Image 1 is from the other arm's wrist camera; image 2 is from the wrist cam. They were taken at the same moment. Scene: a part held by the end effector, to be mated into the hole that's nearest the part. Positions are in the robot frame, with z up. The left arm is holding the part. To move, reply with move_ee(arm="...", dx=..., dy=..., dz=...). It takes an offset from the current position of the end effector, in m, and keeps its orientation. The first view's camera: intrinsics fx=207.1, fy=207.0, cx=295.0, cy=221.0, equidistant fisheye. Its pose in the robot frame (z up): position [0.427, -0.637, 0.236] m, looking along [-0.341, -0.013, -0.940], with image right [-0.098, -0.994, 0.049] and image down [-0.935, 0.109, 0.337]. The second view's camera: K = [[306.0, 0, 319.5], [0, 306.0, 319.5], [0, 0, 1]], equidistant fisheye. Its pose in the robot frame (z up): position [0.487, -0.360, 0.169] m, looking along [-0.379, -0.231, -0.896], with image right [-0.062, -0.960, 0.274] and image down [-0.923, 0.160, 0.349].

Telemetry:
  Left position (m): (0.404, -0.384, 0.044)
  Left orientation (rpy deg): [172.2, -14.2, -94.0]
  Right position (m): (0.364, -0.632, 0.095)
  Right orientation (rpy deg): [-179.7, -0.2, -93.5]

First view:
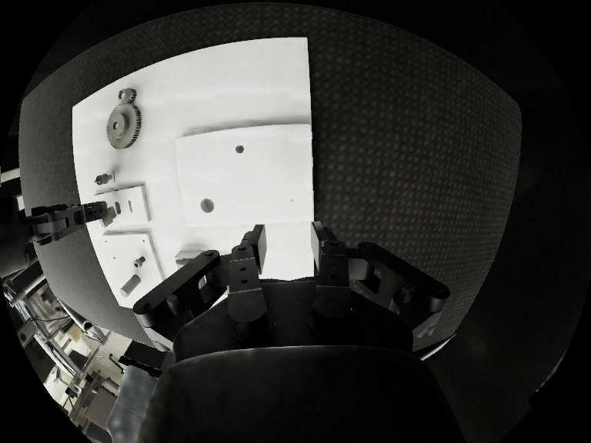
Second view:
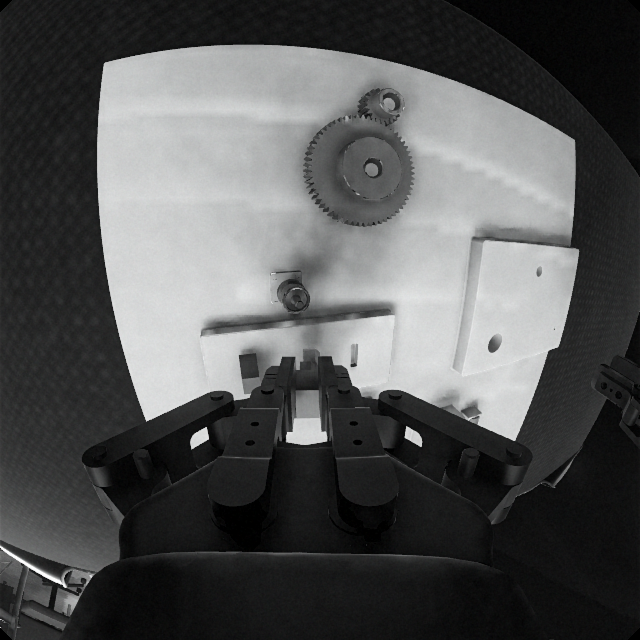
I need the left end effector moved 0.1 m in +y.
move_ee(arm="left", dx=0.000, dy=0.100, dz=0.000)

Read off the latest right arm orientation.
[-179.7, -0.2, -93.5]
